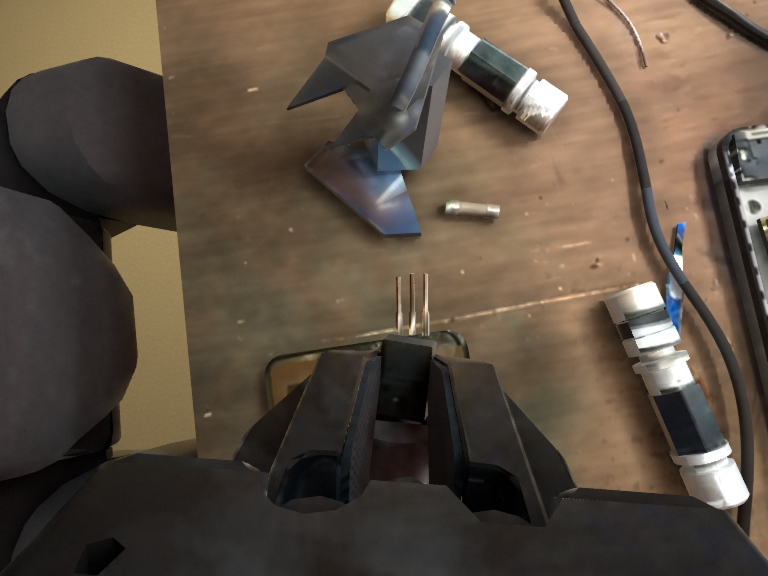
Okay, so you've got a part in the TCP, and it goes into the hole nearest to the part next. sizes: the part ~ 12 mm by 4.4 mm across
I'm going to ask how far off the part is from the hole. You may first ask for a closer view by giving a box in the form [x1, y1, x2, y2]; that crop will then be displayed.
[240, 210, 510, 480]
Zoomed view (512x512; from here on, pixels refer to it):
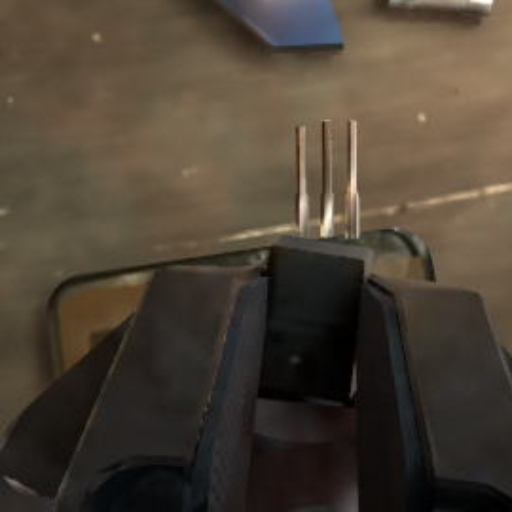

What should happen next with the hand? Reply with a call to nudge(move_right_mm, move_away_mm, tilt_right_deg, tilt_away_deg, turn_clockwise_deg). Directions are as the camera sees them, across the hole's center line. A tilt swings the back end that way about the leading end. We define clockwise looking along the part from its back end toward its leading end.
nudge(-0.2, -0.2, 0, 0, -13)

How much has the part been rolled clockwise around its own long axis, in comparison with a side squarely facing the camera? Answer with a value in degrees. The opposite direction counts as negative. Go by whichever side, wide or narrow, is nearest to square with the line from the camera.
13

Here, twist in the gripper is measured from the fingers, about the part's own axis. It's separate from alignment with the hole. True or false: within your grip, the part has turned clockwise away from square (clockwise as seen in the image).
True

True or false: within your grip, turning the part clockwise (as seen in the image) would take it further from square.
True

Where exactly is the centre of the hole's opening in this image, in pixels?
(302, 392)

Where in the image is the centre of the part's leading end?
(304, 386)

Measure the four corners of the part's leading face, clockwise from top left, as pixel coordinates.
(262, 369), (357, 388), (349, 404), (250, 384)

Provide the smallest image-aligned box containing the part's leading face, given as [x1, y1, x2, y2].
[250, 369, 357, 404]

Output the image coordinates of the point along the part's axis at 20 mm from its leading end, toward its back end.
(317, 220)

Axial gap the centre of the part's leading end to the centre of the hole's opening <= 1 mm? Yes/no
yes

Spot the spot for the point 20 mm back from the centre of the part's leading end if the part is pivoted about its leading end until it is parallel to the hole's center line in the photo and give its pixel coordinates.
(316, 220)

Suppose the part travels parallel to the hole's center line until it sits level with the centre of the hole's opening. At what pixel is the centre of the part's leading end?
(304, 392)
